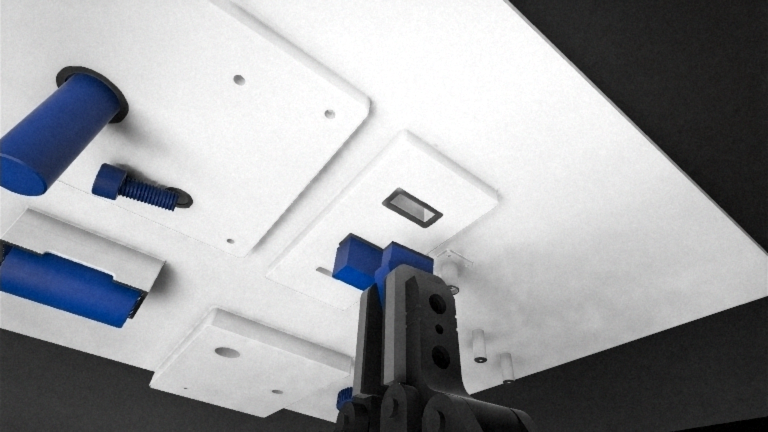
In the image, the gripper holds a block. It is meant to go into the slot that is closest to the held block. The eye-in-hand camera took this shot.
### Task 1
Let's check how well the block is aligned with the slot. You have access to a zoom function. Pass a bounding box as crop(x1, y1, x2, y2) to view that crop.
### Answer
crop(350, 160, 480, 290)
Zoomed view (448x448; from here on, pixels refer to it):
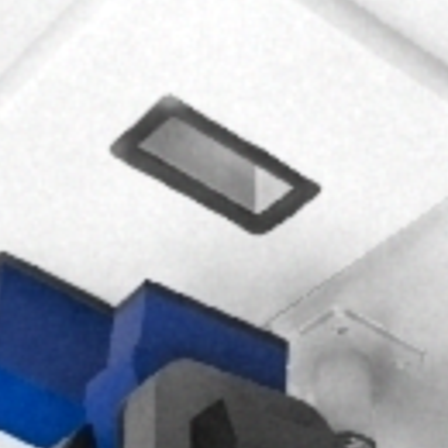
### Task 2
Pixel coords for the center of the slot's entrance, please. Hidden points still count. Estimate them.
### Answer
(216, 169)
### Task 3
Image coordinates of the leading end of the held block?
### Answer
(202, 323)
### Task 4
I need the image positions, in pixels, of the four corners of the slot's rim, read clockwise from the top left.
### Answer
(133, 149), (172, 114), (298, 190), (257, 221)
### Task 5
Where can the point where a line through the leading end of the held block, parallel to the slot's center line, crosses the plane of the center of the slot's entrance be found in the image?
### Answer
(207, 168)
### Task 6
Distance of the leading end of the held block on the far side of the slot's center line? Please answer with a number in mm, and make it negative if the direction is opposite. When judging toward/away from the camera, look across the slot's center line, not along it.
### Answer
0
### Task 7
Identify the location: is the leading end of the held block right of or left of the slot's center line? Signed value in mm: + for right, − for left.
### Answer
-1
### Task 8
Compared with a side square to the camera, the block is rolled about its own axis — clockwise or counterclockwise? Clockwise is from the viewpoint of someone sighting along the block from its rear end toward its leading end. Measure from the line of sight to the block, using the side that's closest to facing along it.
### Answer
clockwise
